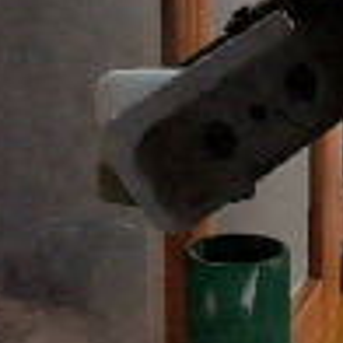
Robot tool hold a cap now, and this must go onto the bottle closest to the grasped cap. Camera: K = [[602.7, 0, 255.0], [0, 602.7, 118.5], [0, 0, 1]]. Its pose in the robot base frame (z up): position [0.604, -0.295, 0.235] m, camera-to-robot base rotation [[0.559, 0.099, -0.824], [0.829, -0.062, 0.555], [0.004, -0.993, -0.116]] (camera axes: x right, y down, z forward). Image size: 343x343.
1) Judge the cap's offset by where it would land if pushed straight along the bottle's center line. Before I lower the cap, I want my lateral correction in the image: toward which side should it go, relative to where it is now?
The right.

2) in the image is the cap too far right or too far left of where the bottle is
too far left

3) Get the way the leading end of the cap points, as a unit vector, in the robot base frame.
[0.07, -0.05, -1.00]

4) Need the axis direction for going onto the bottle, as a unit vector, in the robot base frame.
[0.00, 0.00, -1.00]

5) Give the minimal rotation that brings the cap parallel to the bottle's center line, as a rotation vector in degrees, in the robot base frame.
[3, 4, 0]

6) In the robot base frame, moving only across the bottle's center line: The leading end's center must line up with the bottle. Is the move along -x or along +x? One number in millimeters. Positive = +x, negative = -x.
4

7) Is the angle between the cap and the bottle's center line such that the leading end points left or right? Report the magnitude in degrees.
left, 1°

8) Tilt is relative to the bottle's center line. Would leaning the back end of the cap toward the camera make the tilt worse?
No

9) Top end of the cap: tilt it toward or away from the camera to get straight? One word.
toward
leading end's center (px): (177, 193)
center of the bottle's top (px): (236, 249)
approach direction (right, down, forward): [0.00, 0.99, 0.12]
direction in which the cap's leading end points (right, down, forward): [-0.01, 1.00, 0.03]
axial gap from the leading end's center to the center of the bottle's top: 12 mm
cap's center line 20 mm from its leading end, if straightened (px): (176, 93)
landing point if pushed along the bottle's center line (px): (178, 254)
